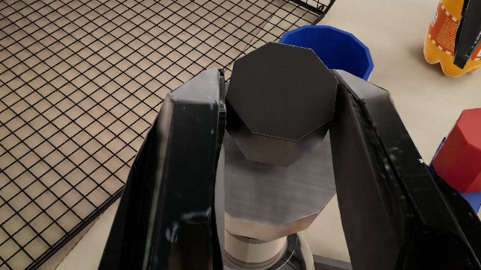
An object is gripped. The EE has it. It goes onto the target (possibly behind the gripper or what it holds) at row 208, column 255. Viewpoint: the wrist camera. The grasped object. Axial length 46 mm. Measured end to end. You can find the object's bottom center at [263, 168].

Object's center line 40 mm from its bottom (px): [279, 103]
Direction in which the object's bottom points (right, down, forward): [-0.04, 0.43, 0.90]
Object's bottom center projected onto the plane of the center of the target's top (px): [255, 223]
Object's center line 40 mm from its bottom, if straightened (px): [278, 62]
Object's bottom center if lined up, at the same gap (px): [262, 151]
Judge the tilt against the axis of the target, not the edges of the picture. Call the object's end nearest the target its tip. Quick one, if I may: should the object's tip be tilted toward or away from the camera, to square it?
Toward
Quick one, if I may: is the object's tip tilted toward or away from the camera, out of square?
Away
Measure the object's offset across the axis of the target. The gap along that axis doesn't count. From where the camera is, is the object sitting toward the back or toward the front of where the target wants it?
front
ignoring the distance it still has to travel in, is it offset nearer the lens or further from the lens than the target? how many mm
nearer the lens, 5.4 mm
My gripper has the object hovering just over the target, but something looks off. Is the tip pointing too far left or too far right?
Too far left.
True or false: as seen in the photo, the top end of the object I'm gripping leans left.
False
